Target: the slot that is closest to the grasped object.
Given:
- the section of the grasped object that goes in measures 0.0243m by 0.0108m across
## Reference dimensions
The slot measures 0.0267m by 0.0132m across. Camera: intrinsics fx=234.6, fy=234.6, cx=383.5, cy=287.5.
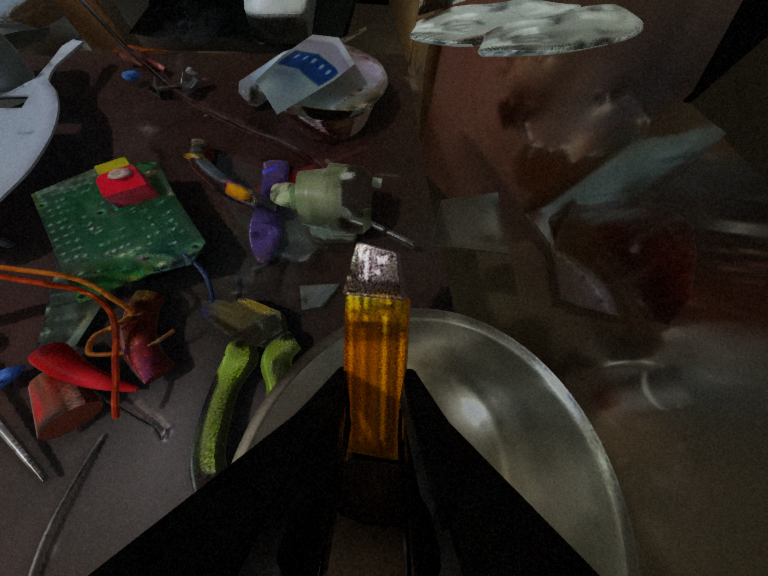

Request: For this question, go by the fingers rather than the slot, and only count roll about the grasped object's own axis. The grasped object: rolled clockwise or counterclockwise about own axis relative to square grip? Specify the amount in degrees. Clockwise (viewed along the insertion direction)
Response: clockwise, 11 degrees
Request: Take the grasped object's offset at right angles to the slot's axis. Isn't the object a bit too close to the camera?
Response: Yes
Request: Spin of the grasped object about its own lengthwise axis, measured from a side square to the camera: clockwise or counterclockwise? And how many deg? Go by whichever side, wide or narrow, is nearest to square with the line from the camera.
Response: clockwise, 11 degrees
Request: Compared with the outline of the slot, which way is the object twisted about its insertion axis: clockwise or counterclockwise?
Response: It's twisted clockwise.
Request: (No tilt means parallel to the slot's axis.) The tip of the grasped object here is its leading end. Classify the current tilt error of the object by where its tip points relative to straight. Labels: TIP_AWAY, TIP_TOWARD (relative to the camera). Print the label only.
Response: TIP_AWAY
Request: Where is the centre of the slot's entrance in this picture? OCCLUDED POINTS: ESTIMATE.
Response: (381, 450)
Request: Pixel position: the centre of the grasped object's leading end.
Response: (371, 446)
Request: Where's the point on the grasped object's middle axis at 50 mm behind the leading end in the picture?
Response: (380, 329)
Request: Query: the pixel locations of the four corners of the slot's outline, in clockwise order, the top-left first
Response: (353, 436), (411, 442), (413, 465), (347, 458)
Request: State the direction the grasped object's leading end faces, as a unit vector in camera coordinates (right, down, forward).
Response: [-0.08, 0.99, 0.11]
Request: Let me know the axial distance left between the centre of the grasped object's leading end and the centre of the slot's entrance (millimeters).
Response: 4.7 mm
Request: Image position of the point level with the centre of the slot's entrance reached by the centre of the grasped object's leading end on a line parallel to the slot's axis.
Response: (371, 457)
